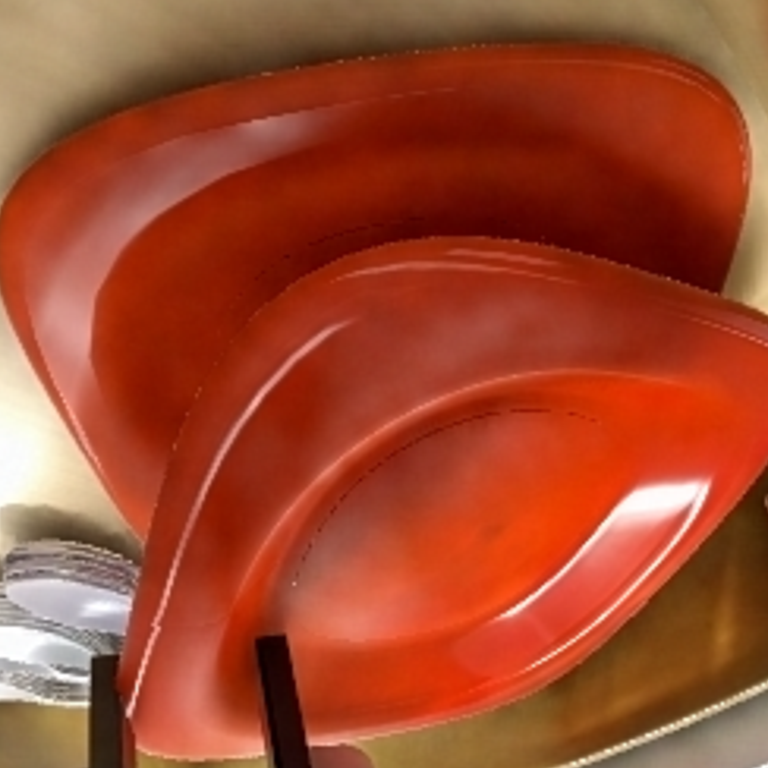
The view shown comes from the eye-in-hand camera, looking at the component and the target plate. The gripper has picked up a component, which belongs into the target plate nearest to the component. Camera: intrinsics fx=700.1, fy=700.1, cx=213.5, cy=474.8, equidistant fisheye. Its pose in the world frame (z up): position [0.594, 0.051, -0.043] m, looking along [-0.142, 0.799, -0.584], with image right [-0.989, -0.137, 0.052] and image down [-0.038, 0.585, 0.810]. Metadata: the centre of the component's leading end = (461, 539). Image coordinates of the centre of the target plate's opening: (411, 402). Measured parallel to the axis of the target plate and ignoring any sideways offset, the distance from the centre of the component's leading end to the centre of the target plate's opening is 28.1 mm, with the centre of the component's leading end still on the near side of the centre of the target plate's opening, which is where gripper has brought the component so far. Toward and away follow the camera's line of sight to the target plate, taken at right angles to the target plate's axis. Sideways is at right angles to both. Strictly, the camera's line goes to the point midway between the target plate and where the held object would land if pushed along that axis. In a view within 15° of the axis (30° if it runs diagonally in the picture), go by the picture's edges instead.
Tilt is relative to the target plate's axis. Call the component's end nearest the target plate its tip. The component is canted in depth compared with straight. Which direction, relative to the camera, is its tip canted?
Away from the camera
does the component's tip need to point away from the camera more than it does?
no
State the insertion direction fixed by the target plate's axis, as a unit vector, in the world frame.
[0.00, 0.00, -1.00]
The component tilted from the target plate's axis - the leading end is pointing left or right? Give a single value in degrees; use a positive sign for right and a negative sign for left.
-11
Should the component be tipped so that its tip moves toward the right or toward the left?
Its tip should move toward the right.
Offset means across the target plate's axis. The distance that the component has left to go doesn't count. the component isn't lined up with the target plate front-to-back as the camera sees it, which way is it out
back, away from the camera
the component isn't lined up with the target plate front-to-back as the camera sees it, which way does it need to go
forward, toward the camera
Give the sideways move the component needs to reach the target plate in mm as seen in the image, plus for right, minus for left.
-2 mm
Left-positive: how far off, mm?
-2 mm
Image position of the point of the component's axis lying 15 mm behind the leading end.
(489, 593)
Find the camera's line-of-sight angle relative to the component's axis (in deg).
61°
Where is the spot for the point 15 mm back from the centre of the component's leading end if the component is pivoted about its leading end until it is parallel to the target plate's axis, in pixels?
(476, 600)
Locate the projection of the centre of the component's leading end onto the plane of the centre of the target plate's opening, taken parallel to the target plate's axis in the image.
(433, 441)
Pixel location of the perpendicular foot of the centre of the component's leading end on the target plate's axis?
(441, 505)
